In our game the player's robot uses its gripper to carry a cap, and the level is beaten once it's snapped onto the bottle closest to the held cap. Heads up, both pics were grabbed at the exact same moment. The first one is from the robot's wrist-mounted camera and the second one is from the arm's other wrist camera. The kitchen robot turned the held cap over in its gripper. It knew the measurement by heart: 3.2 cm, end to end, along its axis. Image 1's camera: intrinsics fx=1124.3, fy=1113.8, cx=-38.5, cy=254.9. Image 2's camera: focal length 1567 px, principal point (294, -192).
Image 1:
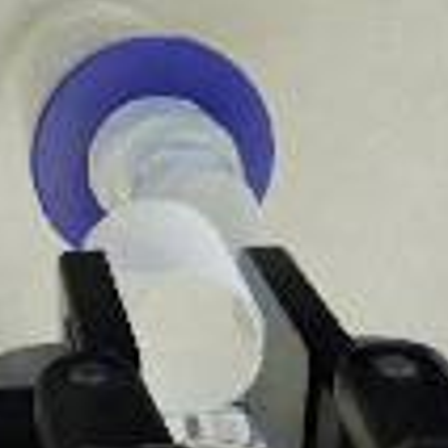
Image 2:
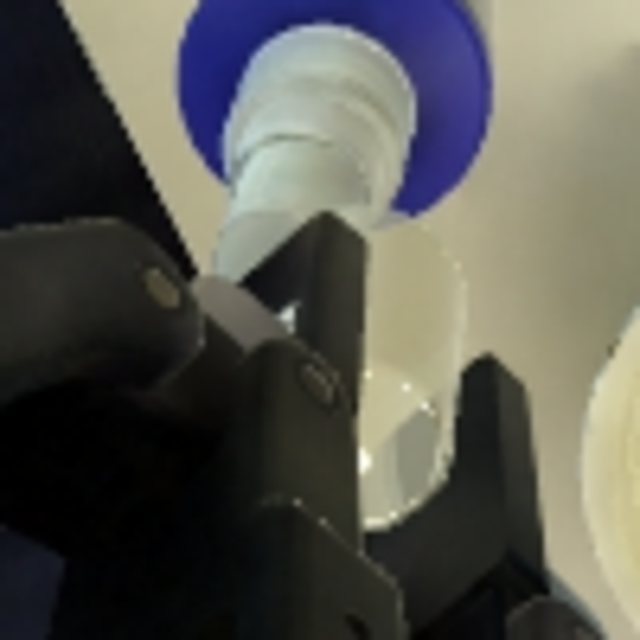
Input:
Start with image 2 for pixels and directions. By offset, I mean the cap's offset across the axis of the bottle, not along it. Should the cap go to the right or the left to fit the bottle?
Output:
It should go to the left.
